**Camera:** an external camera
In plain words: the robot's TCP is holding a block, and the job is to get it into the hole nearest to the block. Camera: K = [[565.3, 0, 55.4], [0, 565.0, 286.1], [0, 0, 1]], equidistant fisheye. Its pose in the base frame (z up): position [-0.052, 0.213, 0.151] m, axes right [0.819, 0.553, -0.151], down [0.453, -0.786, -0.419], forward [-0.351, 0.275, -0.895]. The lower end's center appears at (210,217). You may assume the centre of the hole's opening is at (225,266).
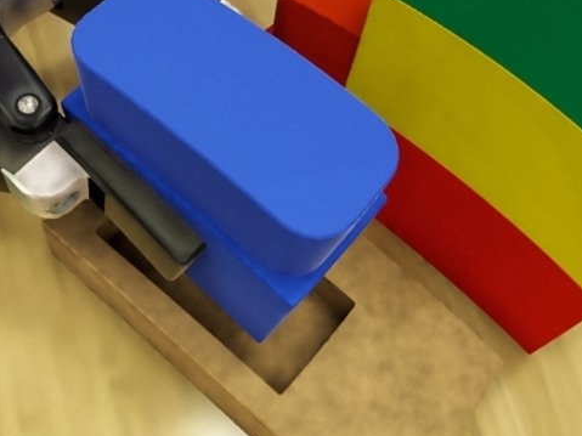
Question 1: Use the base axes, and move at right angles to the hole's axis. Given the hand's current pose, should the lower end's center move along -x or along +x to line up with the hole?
+x
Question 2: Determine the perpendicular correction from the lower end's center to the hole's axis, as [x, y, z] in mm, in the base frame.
[9.0, -7.7, 0.0]
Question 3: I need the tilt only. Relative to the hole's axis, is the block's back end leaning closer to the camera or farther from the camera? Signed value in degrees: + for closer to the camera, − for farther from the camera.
+9
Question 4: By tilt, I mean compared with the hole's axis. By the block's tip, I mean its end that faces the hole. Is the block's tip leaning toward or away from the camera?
It's leaning away from the camera.
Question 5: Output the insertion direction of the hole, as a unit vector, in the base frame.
[0.00, 0.00, -1.00]
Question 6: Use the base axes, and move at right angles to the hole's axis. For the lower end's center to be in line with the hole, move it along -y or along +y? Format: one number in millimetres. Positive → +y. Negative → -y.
-8
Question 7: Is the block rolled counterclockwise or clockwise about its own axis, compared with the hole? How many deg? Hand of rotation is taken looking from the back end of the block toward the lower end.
Clockwise, 1 deg
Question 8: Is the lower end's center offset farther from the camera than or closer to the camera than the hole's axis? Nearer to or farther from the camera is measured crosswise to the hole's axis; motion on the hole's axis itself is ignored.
Farther
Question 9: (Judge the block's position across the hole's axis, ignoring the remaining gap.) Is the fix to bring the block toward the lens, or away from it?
Toward the lens, 10 mm.
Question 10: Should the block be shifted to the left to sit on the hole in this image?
No
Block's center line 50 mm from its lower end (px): (227,110)
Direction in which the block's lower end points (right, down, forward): [0.19, 0.27, 0.95]
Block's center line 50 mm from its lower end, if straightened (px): (229,76)
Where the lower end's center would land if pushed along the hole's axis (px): (208,229)
